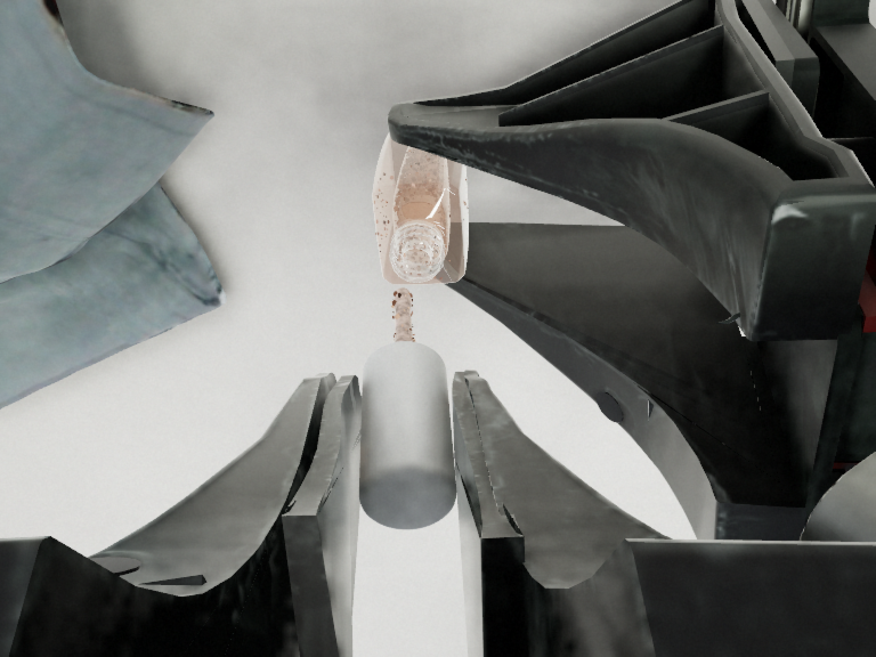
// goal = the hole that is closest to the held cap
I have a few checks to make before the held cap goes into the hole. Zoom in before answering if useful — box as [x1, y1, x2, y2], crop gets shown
[310, 170, 510, 370]
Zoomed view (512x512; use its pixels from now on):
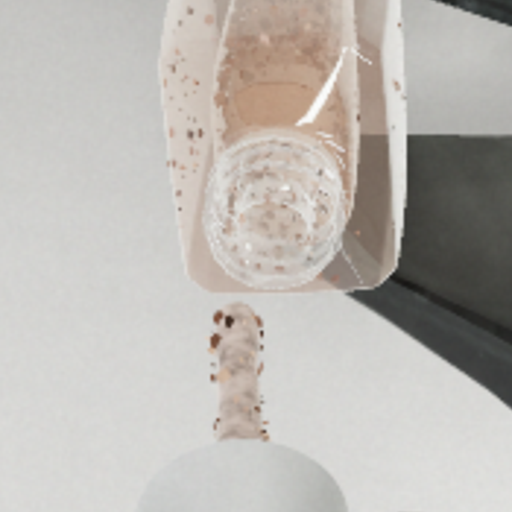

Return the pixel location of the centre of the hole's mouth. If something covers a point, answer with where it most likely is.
[270, 237]

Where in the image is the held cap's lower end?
[235, 318]

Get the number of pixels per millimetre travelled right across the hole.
12.1

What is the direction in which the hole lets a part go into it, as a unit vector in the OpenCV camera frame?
[0.07, -0.56, 0.83]

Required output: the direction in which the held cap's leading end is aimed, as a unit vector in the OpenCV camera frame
[-0.05, -0.60, 0.80]

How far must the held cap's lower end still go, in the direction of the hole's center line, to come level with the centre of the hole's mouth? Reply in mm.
13.8 mm

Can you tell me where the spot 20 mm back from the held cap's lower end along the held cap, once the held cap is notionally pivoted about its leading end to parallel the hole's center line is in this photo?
[206, 469]

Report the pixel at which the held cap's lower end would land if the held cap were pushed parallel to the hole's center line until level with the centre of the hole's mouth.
[252, 231]

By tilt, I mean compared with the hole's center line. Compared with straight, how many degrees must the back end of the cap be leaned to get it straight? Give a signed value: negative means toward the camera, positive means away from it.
-2°

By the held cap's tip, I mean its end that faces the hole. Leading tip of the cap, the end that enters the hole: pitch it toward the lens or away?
Away

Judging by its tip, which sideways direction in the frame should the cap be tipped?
Right

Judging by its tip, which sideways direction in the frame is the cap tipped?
Left
